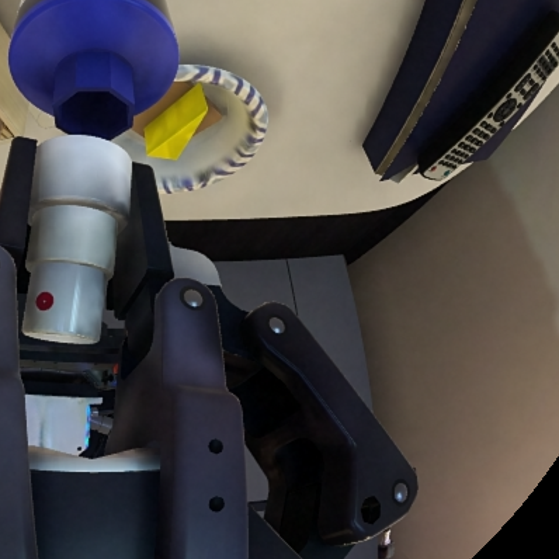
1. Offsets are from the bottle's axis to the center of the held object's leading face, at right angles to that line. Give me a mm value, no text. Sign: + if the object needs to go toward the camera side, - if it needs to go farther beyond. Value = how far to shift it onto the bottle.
11
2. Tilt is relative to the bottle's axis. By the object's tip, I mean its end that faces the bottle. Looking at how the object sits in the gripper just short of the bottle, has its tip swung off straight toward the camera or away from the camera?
Its tip has swung 4.8° toward the camera.
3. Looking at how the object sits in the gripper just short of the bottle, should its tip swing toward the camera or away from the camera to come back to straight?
Its tip should swing 4.8° away from the camera.
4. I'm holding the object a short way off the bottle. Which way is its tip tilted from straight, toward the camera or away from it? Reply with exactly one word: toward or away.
toward
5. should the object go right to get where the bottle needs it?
yes
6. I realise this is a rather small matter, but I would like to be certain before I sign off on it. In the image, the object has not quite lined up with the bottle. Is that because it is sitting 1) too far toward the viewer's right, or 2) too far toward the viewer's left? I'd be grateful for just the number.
2
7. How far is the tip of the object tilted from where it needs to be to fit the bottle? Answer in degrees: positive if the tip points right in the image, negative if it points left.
+3.7°
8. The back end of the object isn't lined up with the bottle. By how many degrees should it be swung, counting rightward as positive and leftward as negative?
+3.7°
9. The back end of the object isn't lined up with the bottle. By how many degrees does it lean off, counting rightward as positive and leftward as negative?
-3.7°
